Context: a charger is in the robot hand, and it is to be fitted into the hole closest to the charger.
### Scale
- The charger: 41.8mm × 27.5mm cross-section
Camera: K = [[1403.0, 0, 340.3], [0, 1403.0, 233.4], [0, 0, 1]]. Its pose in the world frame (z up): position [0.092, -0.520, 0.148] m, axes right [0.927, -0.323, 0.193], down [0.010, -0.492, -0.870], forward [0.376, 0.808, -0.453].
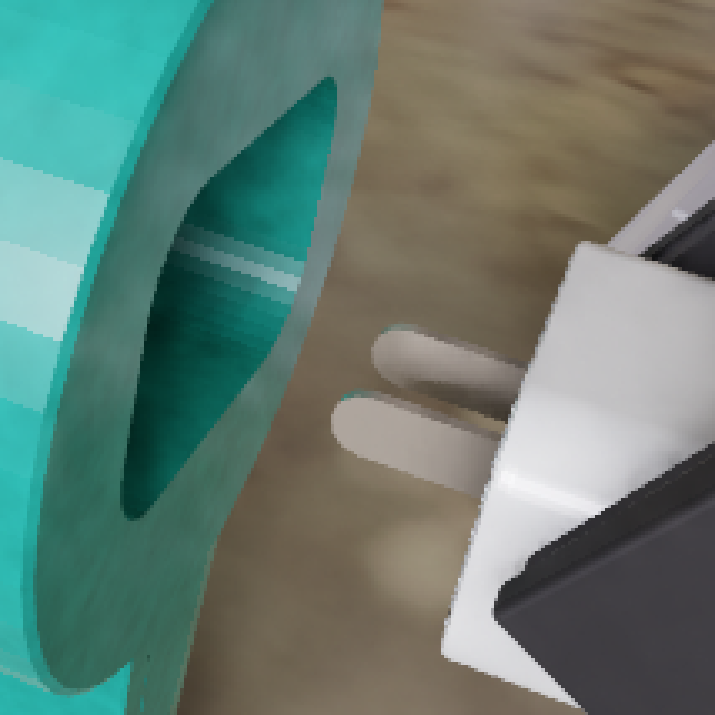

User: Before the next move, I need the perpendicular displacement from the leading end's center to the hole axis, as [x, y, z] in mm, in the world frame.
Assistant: [0.3, 0.4, 5.4]

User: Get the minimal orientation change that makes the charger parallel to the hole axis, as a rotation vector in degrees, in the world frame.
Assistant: [0, 0, 0]

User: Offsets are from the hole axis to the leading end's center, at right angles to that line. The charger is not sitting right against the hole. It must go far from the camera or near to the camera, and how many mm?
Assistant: Near to the camera, by 2.4 mm.

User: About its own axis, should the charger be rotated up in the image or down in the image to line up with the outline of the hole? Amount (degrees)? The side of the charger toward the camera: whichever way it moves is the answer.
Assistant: 2 degrees up

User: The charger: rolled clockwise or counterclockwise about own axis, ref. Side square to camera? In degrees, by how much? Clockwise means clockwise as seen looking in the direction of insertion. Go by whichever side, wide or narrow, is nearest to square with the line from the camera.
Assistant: 34 degrees counterclockwise

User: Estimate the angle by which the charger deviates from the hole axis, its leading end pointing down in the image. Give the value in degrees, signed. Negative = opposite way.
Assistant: 0

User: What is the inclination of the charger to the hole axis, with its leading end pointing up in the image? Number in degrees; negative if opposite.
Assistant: 0

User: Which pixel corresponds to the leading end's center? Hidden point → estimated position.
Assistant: (354, 376)

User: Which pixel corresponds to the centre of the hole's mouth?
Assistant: (241, 283)

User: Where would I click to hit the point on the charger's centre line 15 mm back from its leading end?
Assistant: (507, 429)

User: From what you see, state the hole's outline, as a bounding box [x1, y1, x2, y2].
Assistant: [120, 80, 336, 520]

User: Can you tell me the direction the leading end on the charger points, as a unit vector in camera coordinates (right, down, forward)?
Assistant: [-0.93, -0.30, 0.19]

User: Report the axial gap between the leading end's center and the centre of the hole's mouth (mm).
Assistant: 12.7

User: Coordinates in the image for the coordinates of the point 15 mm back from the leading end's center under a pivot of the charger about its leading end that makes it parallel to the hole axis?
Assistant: (507, 429)

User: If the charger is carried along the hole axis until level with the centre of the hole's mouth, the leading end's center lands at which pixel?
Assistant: (230, 333)
